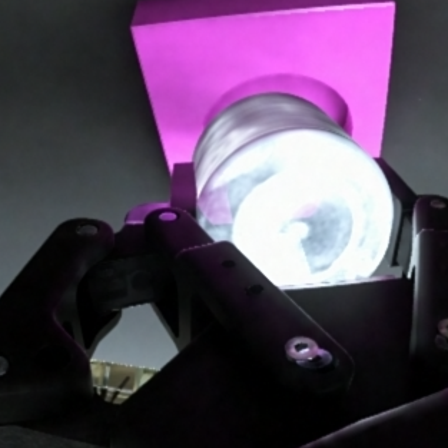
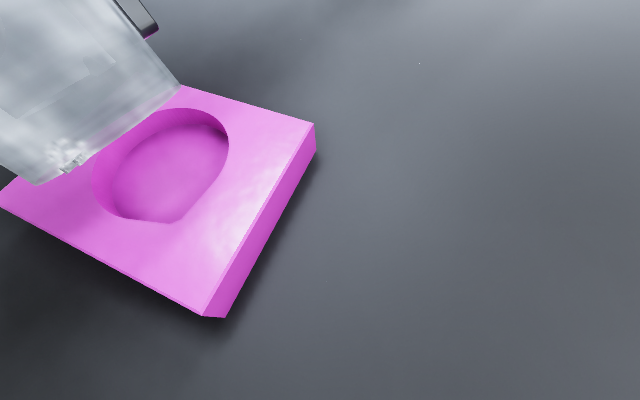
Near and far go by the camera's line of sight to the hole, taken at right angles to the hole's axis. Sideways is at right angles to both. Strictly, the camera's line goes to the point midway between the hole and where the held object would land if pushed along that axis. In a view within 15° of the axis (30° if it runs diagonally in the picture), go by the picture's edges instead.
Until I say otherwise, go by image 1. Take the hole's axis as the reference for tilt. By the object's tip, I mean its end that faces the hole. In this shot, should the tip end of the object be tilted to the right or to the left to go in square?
It should be tilted to the right.
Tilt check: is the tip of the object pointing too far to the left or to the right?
left
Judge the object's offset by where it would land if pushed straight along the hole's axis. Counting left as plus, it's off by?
4.1 mm
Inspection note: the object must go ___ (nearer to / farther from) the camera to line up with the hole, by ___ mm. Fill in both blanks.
Farther from, 2.7 mm
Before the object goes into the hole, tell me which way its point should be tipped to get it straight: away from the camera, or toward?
Toward
